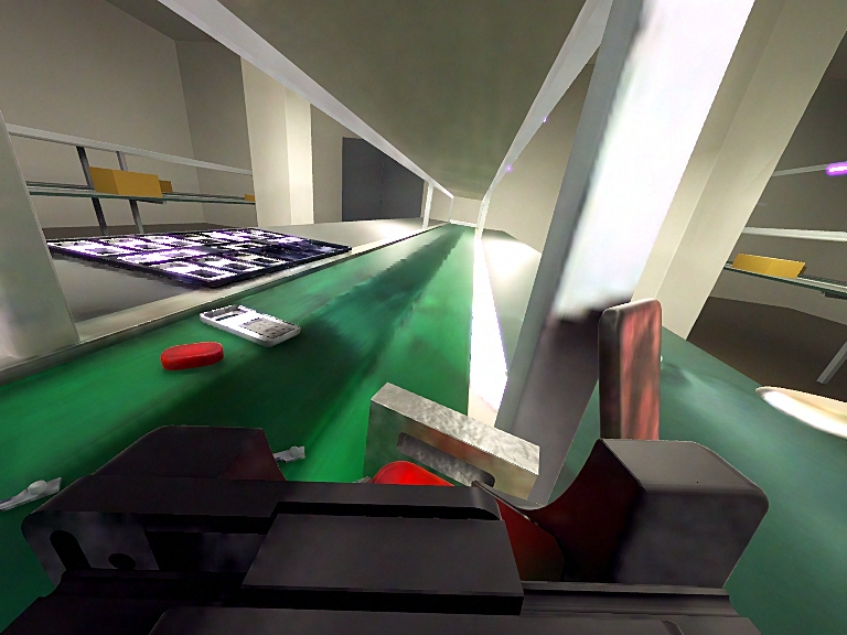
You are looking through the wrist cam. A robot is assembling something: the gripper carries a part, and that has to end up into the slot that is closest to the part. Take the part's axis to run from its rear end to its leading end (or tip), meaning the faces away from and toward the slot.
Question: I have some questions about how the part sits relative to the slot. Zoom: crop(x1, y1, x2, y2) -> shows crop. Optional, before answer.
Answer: crop(340, 370, 530, 560)
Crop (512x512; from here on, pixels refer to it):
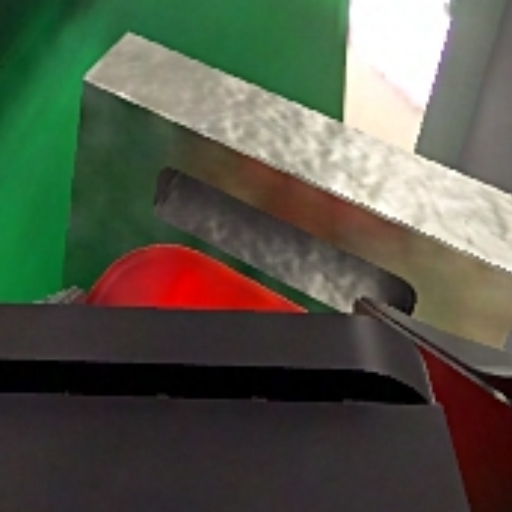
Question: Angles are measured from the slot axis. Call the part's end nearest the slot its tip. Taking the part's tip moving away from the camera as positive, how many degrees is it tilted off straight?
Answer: -12°
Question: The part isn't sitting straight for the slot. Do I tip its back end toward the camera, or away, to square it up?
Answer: Toward
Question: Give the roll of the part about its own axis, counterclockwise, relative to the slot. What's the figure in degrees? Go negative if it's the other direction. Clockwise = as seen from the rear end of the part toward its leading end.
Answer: 0
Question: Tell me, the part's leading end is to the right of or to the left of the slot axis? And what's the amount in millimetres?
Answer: Right, 0.1 mm
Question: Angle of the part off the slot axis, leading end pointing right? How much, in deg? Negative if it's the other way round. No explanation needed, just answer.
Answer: 0
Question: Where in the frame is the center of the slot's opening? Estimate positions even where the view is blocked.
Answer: x=276, y=248
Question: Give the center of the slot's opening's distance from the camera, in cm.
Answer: 17.9 cm
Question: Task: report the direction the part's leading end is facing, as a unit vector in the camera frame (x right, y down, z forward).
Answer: [0.45, -0.47, 0.76]
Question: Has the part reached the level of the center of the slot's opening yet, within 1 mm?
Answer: No
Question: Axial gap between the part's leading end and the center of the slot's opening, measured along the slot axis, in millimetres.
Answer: 12.5 mm
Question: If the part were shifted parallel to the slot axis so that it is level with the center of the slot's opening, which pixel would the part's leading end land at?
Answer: x=277, y=247
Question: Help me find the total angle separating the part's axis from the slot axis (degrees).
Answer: 12 degrees
